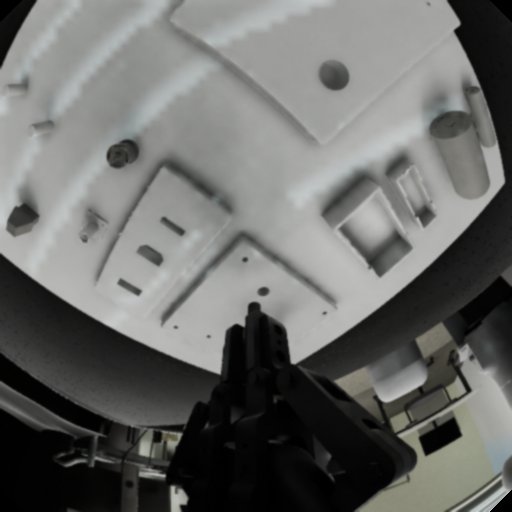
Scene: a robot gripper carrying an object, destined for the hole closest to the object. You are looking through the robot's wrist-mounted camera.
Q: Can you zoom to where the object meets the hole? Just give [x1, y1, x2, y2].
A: [200, 240, 300, 340]
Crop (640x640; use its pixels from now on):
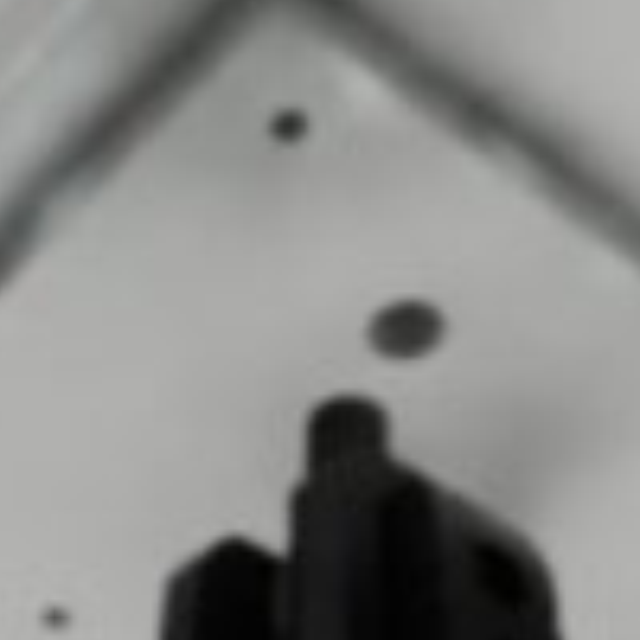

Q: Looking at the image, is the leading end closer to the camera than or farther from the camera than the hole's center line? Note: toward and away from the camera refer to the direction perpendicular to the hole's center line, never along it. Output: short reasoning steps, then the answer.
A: Leading end at (347,420), hole at (405,331)
Gap along the axis ≈ 19.0 mm
Pushed straight in, it lands at (332,296)
Its miss has a component of 44.9 px closer to the camera
Scale that way ≈ 6.47 px/mm
Offset = 44.9 / 6.47 = 6.9 mm
Answer: Closer
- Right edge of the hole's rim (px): (444,325)
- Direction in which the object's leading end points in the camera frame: [0.00, -0.58, 0.81]
